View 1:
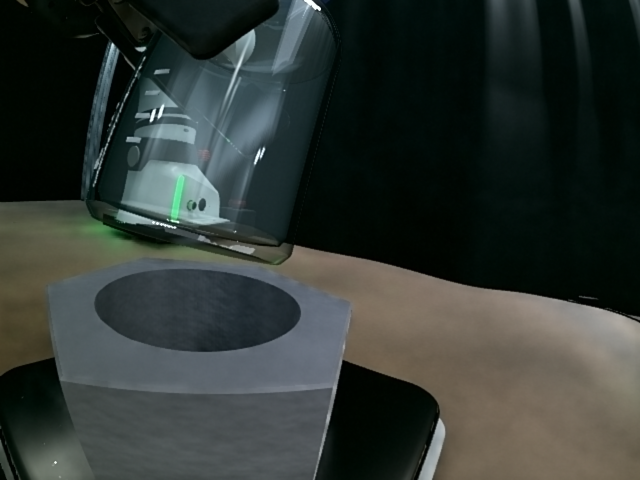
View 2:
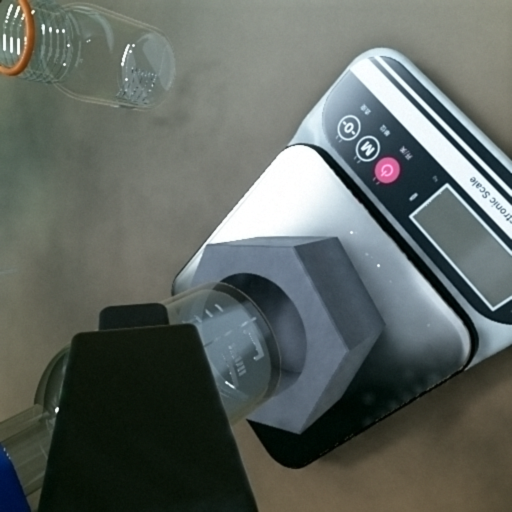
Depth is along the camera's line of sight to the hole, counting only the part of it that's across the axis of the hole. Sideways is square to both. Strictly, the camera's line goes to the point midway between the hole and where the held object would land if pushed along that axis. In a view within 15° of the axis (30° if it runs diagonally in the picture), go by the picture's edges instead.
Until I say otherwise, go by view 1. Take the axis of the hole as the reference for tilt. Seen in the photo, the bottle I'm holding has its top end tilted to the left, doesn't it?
No

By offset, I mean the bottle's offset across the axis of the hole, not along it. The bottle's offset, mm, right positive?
-4.1 mm

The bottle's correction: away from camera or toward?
Away from the camera.

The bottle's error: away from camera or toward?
Toward the camera.

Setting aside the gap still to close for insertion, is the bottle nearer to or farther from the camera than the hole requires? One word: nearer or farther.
nearer

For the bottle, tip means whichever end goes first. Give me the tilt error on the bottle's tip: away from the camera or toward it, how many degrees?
Toward the camera, 10°

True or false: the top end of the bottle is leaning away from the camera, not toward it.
True

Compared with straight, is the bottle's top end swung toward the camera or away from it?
The top end is swung away from the camera.
